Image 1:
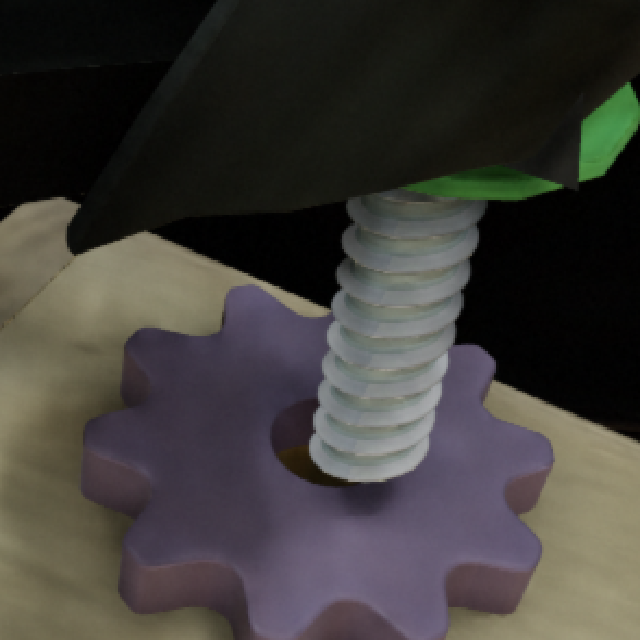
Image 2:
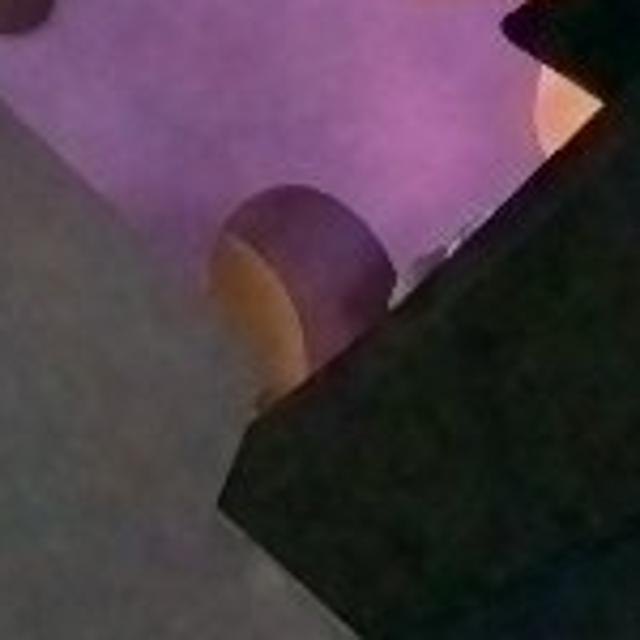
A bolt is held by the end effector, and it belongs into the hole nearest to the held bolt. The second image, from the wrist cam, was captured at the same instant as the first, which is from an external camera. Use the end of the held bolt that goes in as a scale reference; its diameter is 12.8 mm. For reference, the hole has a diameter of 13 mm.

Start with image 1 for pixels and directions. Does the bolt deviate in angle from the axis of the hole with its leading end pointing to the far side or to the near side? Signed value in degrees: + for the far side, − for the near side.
-0.8
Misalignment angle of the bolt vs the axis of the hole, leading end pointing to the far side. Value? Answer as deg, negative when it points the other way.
-0.8
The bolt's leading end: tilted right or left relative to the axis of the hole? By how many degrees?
3.5° right
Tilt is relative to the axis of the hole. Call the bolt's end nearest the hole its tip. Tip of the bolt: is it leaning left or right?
Right.
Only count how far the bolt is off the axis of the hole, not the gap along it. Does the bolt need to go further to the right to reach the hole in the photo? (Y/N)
N
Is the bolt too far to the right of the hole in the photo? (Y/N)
Y
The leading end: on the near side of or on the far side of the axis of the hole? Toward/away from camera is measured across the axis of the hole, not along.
Near side
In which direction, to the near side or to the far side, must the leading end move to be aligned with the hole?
Far side
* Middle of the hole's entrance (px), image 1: (329, 440)
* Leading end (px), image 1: (360, 456)
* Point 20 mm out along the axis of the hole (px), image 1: (363, 312)
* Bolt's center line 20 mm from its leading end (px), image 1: (387, 318)
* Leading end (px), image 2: (463, 352)
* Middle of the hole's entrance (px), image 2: (311, 312)
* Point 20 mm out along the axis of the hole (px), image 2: (578, 216)
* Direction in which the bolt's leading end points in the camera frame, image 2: [-0.69, 0.29, 0.66]
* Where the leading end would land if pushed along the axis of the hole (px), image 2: (404, 372)
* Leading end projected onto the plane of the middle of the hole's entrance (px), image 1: (352, 483)
